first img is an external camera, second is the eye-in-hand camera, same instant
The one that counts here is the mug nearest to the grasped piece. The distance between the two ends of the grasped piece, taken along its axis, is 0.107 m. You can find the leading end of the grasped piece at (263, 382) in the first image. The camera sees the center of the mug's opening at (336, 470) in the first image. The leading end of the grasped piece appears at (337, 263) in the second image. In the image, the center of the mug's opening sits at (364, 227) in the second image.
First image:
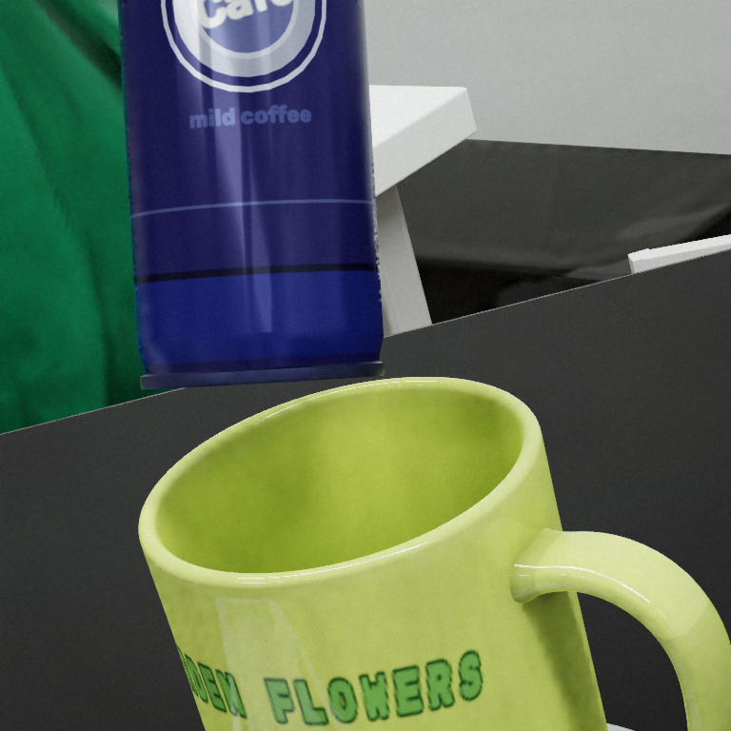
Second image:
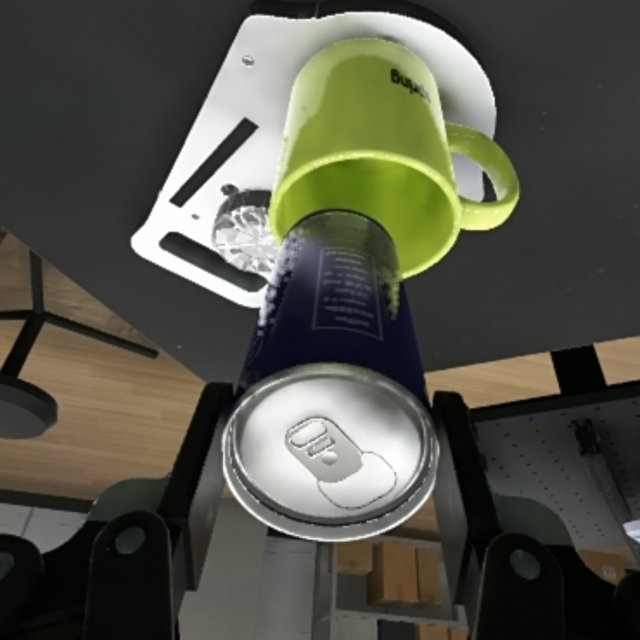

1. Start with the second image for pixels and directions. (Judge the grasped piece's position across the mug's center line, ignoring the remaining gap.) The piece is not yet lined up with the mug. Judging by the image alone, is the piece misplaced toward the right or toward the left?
Toward the left
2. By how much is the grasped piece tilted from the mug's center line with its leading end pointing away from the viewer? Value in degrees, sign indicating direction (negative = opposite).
+26
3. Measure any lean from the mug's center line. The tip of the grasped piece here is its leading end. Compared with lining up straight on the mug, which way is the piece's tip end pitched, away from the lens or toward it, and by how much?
Away from the lens, 26°
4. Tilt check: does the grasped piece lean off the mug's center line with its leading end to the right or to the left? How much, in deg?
Left, 1°
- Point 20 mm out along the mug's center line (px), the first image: (312, 384)
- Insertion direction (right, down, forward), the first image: [0.24, 0.89, 0.39]
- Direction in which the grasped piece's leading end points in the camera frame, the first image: [0.06, 1.00, 0.00]
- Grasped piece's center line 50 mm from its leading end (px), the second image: (335, 328)
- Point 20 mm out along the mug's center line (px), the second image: (364, 262)
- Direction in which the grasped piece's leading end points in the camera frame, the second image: [0.03, -0.36, 0.93]
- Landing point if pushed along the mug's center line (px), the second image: (339, 226)
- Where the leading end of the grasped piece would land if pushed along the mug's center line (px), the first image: (289, 472)
